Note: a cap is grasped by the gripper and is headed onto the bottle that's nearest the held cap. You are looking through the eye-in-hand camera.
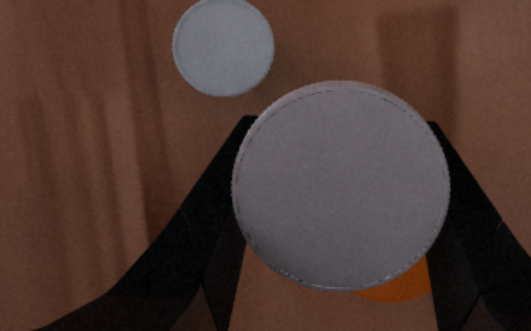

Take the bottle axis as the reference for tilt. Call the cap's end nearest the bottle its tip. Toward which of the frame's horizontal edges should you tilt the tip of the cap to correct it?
Toward the bottom edge
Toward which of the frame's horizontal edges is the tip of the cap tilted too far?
Toward the top edge
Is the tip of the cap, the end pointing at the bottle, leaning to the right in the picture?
Yes
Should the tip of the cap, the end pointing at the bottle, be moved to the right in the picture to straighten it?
No
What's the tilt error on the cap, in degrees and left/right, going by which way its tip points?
6° right
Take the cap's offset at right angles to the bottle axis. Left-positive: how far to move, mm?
-16.6 mm
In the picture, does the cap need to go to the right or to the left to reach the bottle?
It needs to go to the right.
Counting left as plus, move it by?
-16.6 mm
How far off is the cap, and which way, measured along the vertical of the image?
13.9 mm toward the top
